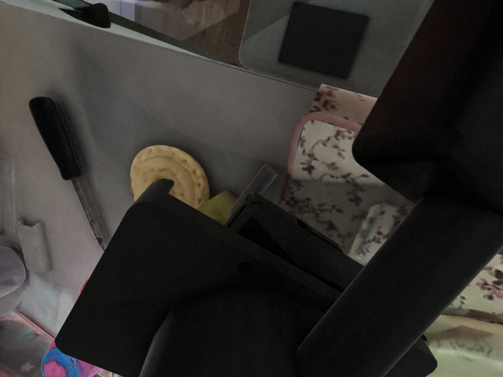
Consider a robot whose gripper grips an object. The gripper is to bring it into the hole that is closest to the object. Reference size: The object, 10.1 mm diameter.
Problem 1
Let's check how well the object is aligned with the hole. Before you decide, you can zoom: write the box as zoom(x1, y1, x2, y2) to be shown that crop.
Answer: zoom(170, 170, 270, 270)
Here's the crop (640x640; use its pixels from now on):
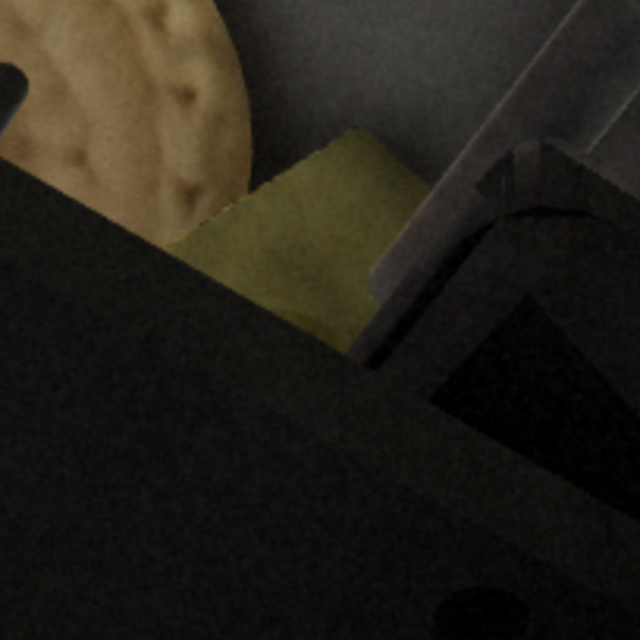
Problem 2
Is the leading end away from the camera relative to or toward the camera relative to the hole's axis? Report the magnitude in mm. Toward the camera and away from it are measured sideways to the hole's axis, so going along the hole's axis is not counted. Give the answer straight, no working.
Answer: away, 8.1 mm
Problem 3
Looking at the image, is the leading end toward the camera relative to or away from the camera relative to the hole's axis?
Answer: away
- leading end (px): [400, 309]
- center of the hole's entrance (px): [308, 363]
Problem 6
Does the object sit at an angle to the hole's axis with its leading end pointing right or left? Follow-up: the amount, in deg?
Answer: right, 1°
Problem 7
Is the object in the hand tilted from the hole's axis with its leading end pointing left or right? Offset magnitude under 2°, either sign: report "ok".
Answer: ok
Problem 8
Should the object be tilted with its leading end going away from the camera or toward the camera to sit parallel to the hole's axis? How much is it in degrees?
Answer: away, 1°
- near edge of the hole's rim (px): [280, 397]
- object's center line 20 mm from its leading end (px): [504, 177]
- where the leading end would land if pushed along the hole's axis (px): [364, 353]
